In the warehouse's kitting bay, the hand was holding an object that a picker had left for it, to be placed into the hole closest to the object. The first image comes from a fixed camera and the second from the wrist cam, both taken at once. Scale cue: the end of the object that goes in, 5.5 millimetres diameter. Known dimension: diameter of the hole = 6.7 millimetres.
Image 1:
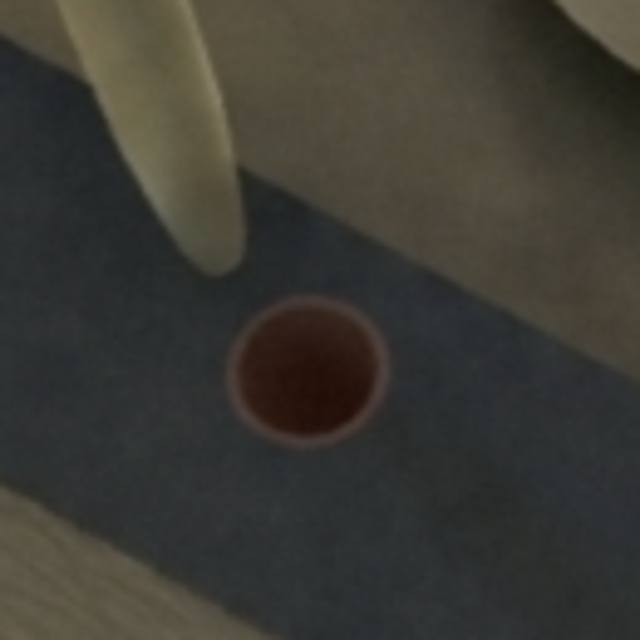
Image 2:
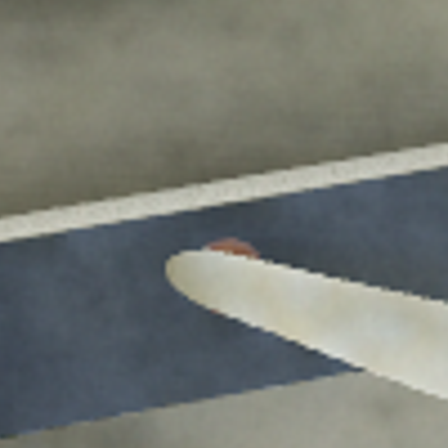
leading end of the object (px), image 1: [219, 256]
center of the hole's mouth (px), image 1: [307, 371]
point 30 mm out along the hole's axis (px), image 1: [232, 110]
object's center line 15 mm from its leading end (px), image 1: [170, 124]
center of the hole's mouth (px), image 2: [228, 276]
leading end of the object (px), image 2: [176, 268]
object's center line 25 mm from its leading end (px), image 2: [223, 281]
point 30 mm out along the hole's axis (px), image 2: [298, 289]
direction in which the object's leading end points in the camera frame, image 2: [-0.19, 0.11, 0.97]
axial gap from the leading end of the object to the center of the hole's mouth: 3.0 mm
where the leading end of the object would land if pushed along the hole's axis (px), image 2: [170, 267]
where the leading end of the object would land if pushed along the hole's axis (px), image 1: [227, 281]
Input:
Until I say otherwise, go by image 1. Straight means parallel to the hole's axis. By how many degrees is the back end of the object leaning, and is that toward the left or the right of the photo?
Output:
2°, toward the left.
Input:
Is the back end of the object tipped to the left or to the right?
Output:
left
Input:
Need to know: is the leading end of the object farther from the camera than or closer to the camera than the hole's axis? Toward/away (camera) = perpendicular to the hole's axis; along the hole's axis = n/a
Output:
farther
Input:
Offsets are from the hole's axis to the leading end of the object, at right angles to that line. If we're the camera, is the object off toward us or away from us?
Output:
away from us
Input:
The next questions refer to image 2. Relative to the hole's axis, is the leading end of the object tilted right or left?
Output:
right
